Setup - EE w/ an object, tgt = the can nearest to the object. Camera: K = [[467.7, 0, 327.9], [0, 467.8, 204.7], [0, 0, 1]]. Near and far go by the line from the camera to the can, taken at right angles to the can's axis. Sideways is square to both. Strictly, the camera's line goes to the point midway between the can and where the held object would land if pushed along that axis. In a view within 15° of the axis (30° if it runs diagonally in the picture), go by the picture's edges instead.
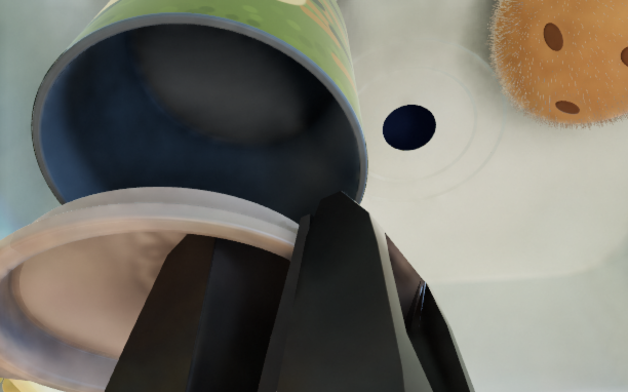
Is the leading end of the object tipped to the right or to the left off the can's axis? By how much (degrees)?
Left, 5 degrees
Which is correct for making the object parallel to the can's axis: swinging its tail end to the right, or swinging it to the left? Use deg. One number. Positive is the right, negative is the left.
-5
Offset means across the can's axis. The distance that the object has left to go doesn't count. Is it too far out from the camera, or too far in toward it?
Too far out from the camera, 16 mm.
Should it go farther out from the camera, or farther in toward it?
Farther in toward the camera, 16 mm.
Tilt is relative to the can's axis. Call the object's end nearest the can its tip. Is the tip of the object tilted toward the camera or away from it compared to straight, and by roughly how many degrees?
Toward the camera, 4°
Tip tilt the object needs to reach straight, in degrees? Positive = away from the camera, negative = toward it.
+4°
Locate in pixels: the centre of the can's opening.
[207, 177]
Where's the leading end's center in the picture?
[181, 292]
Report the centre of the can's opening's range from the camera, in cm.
9.5 cm
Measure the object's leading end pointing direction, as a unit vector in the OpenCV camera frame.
[-0.10, -0.73, 0.68]
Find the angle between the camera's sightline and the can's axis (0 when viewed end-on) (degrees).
40 degrees
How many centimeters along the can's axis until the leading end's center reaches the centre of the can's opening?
1.6 cm
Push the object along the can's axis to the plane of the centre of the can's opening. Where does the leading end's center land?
[196, 232]
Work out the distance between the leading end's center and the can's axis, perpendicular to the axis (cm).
1.6 cm
